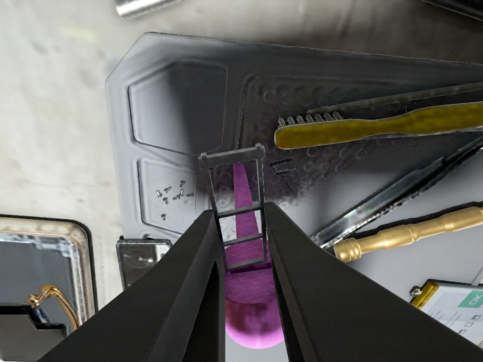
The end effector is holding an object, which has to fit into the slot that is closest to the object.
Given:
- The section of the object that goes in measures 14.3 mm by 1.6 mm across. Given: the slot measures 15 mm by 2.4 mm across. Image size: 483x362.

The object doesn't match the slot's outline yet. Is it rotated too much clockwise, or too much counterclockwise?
It's rotated too much counterclockwise.

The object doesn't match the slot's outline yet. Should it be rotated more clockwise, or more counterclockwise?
It should be rotated more clockwise.

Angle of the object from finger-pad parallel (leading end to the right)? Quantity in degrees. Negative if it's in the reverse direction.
-1

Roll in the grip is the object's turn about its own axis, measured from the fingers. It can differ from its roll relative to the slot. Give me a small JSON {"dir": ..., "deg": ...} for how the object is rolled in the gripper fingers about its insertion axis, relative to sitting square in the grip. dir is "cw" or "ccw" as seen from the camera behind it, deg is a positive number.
{"dir": "ccw", "deg": 7}

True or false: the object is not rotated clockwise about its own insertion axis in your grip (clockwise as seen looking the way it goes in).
True

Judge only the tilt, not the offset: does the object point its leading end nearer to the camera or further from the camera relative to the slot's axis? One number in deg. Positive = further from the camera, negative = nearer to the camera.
0

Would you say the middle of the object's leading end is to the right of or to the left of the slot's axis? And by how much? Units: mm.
left, 2 mm

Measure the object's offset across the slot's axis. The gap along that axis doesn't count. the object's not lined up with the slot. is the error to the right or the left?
to the left

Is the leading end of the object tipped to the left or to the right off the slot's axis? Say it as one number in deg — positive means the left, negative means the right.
1

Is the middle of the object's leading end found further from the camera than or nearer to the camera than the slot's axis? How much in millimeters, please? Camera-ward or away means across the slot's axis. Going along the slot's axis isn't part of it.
0 mm

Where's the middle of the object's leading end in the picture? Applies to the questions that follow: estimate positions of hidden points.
(246, 267)

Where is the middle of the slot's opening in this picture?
(252, 267)

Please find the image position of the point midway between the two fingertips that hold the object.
(241, 222)

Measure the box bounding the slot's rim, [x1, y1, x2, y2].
[228, 261, 276, 274]

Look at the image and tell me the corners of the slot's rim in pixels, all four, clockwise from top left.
(228, 268), (275, 261), (276, 267), (229, 274)

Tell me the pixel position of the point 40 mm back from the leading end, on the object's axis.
(231, 157)

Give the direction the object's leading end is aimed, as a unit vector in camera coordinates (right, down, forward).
[0.11, 0.83, 0.55]

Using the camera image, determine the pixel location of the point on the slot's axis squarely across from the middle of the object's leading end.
(252, 265)

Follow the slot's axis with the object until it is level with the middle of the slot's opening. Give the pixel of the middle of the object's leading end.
(247, 269)

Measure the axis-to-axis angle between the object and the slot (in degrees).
1 deg
